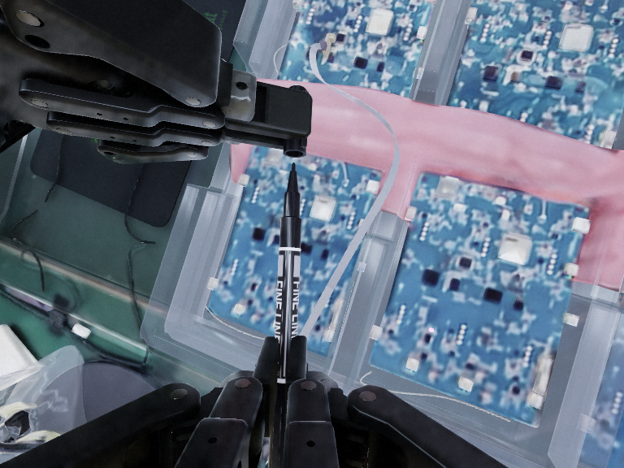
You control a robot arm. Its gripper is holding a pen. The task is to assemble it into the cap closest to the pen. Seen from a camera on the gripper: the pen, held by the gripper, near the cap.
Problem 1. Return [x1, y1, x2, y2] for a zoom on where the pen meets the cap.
[230, 120, 330, 220]
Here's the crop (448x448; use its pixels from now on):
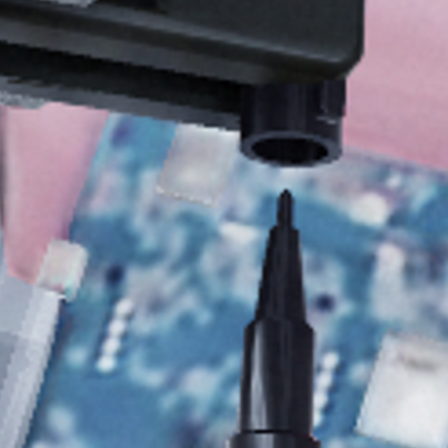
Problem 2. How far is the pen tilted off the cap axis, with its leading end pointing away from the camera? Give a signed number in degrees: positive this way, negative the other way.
0
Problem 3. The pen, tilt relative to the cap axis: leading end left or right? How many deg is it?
left, 1 degree
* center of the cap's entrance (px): (290, 149)
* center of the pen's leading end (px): (286, 189)
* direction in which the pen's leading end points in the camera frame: [0.04, -0.99, 0.12]
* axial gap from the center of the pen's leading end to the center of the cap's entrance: 5 mm
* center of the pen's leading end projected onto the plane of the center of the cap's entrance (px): (289, 143)
